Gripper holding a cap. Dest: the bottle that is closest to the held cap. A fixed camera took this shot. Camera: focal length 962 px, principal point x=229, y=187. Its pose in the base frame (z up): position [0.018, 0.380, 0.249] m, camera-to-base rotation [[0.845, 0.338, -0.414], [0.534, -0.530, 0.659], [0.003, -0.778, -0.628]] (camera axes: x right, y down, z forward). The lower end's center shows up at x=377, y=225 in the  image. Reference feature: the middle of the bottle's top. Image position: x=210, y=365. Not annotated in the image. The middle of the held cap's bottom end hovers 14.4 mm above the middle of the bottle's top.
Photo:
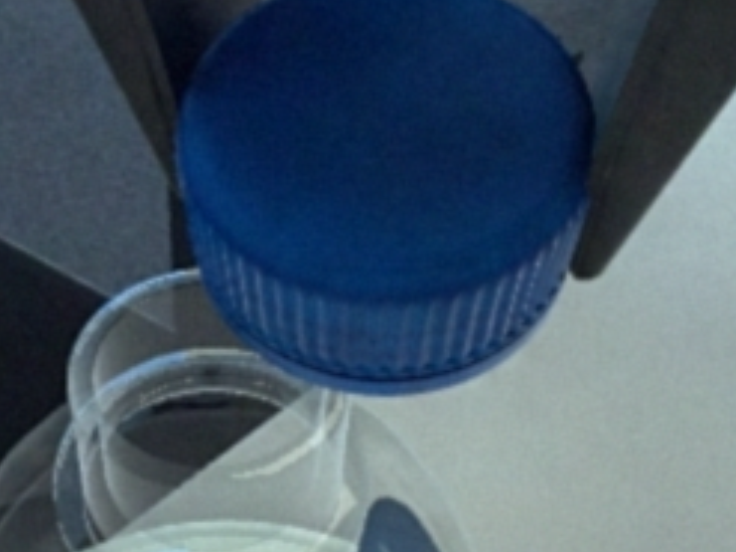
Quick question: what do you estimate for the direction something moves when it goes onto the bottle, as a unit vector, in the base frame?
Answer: [0.00, 0.00, -1.00]

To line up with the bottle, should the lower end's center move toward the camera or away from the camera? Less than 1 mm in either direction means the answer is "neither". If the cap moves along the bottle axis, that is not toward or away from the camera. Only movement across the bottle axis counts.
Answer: toward

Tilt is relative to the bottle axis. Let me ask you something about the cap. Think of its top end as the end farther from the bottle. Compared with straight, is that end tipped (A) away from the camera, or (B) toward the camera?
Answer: B

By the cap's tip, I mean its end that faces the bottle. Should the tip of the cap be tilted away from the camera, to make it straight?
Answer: No

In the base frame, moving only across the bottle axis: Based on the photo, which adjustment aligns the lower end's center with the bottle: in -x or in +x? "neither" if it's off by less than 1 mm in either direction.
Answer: -x

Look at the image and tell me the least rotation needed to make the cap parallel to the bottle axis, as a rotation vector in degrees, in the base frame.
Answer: [-17, -3, 0]

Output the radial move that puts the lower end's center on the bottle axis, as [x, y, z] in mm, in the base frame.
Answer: [-10.5, -10.7, 0.0]
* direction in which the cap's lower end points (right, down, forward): [0.10, 0.58, 0.81]
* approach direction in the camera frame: [0.00, 0.78, 0.63]
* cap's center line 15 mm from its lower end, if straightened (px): x=396, y=79
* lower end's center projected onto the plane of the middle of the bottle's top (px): x=362, y=338
